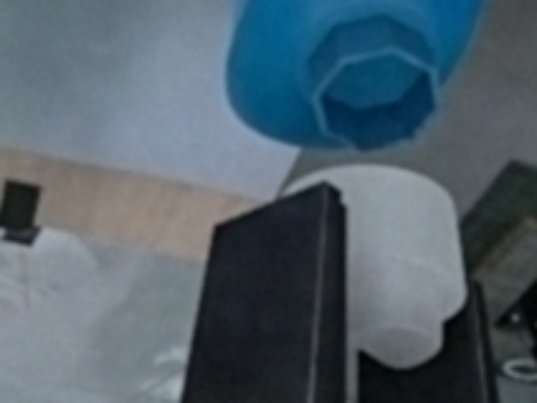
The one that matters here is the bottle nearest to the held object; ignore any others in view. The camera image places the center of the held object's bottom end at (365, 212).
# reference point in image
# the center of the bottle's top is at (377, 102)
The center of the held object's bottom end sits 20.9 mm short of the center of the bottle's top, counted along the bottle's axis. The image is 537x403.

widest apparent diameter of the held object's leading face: 175 px
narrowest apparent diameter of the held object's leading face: 87 px
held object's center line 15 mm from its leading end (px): (366, 292)
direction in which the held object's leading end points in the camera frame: [0.07, -0.76, 0.65]
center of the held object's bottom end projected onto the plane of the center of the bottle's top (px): (352, 136)

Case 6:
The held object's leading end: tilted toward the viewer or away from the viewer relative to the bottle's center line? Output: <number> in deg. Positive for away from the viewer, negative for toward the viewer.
-12

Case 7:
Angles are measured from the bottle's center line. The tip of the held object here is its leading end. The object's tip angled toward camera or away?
toward

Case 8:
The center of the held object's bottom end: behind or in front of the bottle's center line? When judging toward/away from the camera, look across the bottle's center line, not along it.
behind
